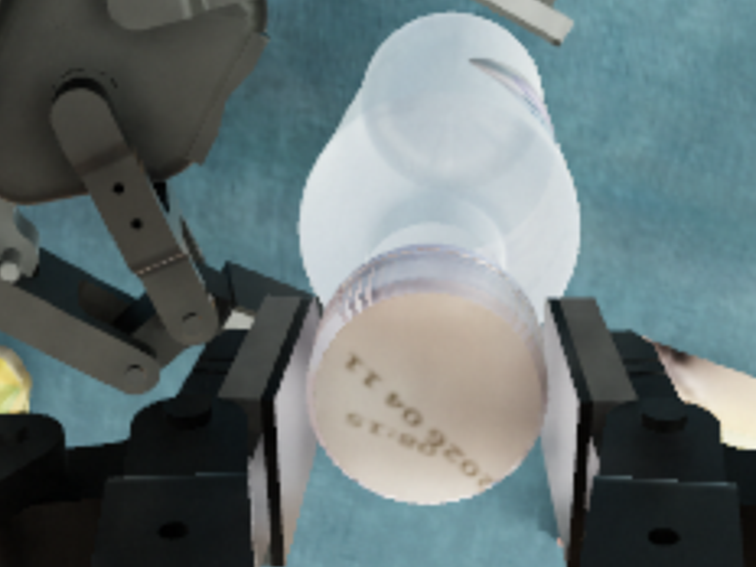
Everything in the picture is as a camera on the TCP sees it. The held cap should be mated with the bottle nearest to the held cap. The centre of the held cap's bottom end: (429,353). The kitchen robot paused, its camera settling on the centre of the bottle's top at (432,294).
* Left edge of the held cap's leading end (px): (316,345)
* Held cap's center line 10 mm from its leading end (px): (429,377)
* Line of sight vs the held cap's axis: 19°
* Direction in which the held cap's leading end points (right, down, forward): [0.06, -0.18, 0.98]
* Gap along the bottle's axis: 27.5 mm
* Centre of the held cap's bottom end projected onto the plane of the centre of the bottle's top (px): (434,291)

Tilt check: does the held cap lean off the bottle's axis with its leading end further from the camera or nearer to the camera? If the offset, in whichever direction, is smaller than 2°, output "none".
Further
